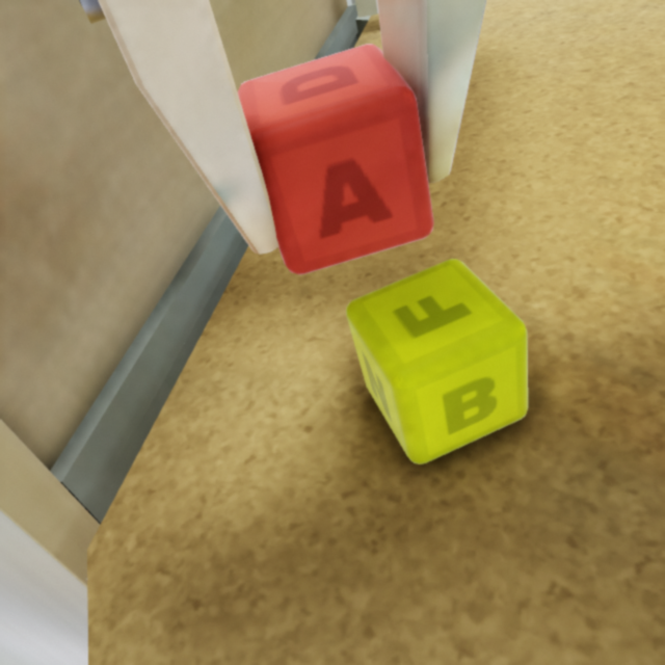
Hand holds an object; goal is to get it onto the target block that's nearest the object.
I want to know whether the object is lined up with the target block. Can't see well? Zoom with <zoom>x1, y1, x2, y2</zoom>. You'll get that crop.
<zoom>210, 70, 620, 480</zoom>
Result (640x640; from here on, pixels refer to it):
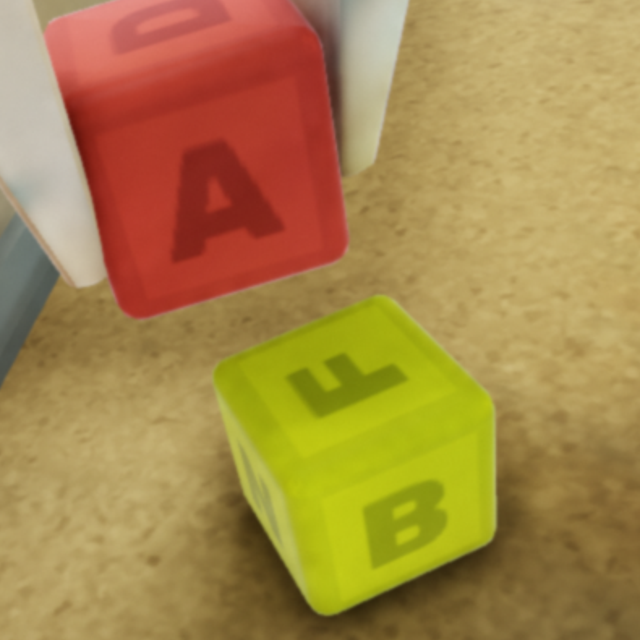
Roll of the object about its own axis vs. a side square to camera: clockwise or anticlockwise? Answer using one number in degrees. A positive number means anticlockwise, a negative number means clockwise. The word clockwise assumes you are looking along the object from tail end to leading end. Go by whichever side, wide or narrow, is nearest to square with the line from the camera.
+3
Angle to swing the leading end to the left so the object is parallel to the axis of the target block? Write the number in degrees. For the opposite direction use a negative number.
0
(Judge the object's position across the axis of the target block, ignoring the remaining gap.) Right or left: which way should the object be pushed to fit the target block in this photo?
It should be pushed to the right.
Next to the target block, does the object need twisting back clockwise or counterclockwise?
counterclockwise
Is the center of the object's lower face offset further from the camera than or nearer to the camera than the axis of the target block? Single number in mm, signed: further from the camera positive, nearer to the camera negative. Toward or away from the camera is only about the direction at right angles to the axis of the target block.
+16
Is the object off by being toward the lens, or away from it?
Away from the lens, 16 mm.
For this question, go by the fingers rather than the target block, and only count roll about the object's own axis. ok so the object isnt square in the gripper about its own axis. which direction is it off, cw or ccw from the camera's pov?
cw
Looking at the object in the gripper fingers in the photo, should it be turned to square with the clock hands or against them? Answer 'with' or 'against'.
against
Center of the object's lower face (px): (219,240)
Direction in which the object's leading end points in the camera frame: [0.23, 0.72, 0.66]
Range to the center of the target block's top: 14.7 cm
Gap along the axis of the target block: 19 mm
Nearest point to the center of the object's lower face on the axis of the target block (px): (326,277)
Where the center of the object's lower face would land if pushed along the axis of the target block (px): (242,333)
